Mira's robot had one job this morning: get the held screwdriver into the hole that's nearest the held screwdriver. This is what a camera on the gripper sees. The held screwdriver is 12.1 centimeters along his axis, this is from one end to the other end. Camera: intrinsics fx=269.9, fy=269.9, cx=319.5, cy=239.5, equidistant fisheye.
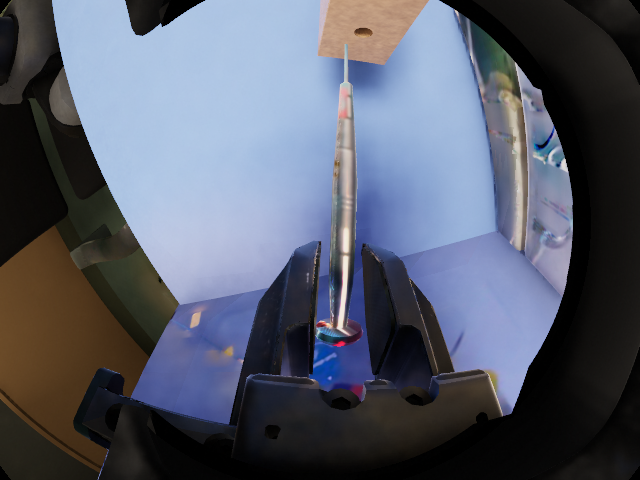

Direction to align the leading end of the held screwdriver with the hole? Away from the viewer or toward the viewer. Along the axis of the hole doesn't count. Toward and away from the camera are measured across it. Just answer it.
toward
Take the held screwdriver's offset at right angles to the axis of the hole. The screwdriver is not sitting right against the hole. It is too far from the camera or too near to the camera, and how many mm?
Too far from the camera, by 7.5 mm.
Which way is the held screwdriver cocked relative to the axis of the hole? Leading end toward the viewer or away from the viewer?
toward
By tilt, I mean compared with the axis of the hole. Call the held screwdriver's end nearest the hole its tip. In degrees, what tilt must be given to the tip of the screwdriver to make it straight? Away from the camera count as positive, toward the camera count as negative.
+5°
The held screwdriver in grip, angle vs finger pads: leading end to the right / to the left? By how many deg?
1° left
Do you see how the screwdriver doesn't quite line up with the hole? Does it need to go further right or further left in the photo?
It needs to go further right.
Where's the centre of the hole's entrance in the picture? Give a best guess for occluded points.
x=363, y=32
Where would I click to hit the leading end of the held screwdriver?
x=346, y=44
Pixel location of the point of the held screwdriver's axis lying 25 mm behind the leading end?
x=346, y=98
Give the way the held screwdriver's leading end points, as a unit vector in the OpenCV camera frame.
[0.02, -0.99, -0.17]
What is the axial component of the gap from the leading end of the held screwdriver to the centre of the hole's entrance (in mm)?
0.8
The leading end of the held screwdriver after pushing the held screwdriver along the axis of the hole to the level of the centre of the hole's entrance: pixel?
x=346, y=43
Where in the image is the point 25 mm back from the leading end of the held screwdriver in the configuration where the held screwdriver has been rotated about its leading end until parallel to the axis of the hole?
x=345, y=95
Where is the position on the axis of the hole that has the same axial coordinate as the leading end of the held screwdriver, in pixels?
x=363, y=34
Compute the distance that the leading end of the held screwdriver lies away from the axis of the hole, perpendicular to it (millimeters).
10.2
